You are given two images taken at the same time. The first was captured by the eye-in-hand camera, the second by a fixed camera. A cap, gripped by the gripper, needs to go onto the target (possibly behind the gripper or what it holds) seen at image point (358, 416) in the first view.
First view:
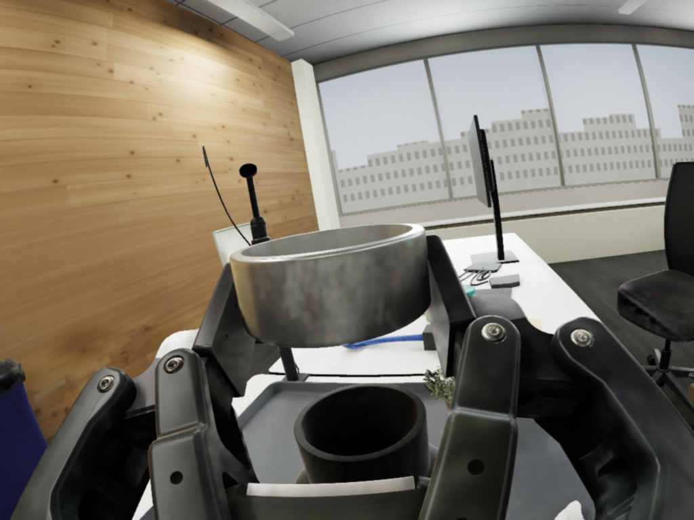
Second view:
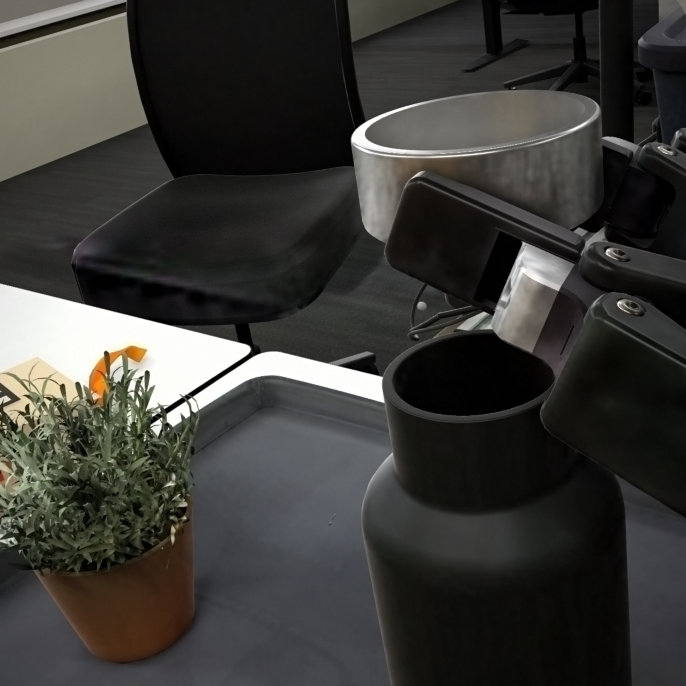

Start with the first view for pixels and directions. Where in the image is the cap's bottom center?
(337, 309)
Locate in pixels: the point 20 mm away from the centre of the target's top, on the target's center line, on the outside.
(349, 370)
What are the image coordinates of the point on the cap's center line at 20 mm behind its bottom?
(327, 244)
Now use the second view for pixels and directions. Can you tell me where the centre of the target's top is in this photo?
(474, 371)
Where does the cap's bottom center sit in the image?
(481, 210)
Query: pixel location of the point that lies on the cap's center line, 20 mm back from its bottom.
(473, 127)
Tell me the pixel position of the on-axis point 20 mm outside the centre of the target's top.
(466, 301)
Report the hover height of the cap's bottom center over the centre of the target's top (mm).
44 mm
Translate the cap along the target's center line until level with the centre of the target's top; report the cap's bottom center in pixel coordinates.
(497, 372)
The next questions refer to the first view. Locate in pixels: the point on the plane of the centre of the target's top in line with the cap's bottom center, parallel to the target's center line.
(359, 426)
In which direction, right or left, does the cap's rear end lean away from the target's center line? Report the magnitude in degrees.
Right, 2 deg
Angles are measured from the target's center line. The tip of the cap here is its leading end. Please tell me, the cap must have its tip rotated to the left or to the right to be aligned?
To the right.
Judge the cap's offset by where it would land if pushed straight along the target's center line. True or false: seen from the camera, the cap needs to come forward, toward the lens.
False
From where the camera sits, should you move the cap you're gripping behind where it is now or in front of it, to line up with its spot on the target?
Behind
